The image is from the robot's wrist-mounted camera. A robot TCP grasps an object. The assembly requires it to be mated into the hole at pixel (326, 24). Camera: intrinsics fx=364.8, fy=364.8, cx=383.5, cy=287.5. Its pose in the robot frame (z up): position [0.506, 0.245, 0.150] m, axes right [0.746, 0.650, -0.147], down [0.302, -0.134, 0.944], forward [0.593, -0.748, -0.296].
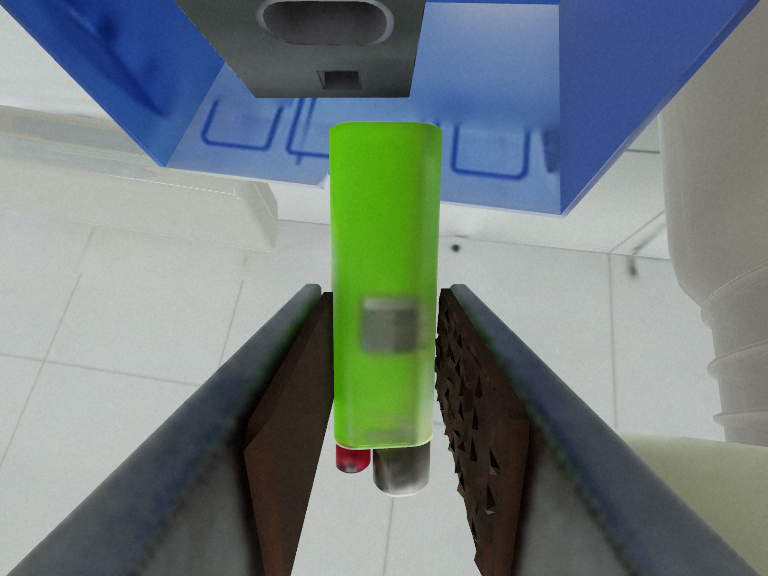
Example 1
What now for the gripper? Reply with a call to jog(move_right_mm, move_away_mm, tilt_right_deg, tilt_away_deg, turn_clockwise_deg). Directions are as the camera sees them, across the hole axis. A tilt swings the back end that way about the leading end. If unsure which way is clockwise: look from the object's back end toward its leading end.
jog(-12.7, 1.3, 0, 0, 0)
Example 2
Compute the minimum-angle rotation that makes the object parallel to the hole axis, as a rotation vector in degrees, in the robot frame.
[0, 0, 0]
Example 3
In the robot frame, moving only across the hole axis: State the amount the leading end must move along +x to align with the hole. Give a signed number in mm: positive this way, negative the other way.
-9.3
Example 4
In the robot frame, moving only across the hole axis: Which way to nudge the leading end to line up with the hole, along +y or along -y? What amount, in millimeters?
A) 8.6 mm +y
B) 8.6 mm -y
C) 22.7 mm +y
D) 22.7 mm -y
B
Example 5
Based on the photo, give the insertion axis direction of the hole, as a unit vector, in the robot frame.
[-0.37, 0.21, -0.91]
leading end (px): [385, 126]
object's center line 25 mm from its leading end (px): [385, 239]
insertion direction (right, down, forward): [0.00, -0.99, -0.10]
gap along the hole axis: 21.5 mm
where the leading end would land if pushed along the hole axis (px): [385, 23]
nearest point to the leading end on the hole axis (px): [328, 127]
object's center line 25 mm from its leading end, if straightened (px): [386, 239]
